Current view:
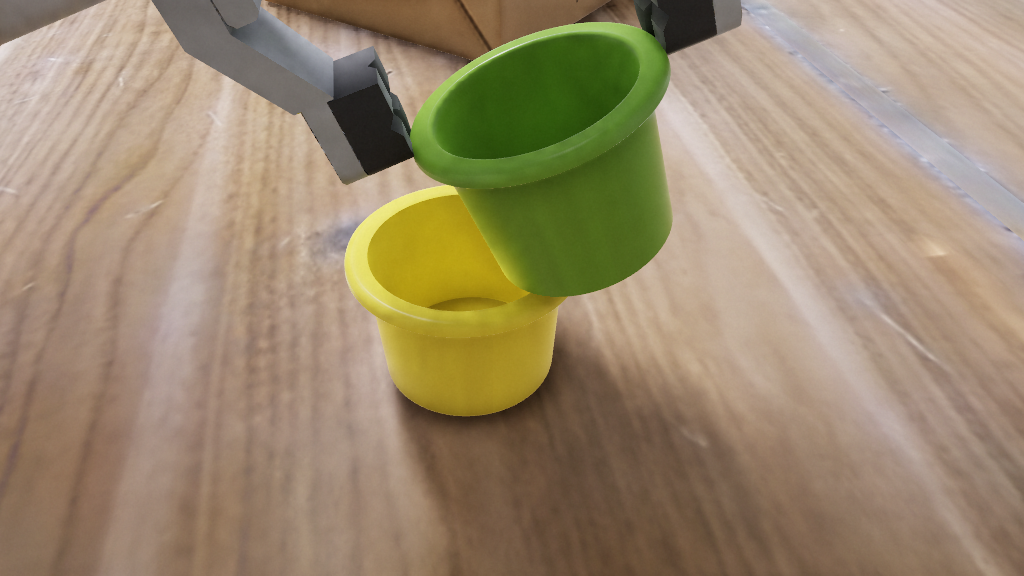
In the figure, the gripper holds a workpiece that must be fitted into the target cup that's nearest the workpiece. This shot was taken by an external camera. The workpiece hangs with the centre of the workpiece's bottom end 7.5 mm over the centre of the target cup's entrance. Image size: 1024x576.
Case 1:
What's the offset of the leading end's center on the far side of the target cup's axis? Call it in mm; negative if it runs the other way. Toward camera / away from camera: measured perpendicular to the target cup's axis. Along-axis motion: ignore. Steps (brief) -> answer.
Leading end at (583, 233), target cup at (464, 245)
Gap along the axis ≈ 7.5 mm
Pushed straight in, it lands at (581, 260)
Its miss has a component of 14.5 px to the near side
Scale that way ≈ 2.68 px/mm
Offset = 14.5 / 2.68 = 5.4 mm
Answer: -5.4

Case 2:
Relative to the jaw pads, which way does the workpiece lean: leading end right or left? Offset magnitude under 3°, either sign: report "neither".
neither

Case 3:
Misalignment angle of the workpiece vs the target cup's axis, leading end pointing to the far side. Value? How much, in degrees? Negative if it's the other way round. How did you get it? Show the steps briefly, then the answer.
If it were straight, the workpiece would be seen about 54° from end-on
It's seen about 52° from end-on
Its top leans 54 - 52 = 2° to the near side, so its leading end points to the far side
Answer: 2

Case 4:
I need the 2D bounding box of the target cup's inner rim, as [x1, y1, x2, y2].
[367, 192, 559, 308]

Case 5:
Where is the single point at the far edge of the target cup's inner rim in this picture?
(469, 192)

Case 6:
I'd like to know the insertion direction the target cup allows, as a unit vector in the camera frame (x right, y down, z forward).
[0.00, 0.76, 0.65]

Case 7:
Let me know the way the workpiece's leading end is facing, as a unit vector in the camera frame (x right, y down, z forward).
[0.33, 0.70, 0.64]

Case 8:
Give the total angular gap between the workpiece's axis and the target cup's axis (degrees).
19
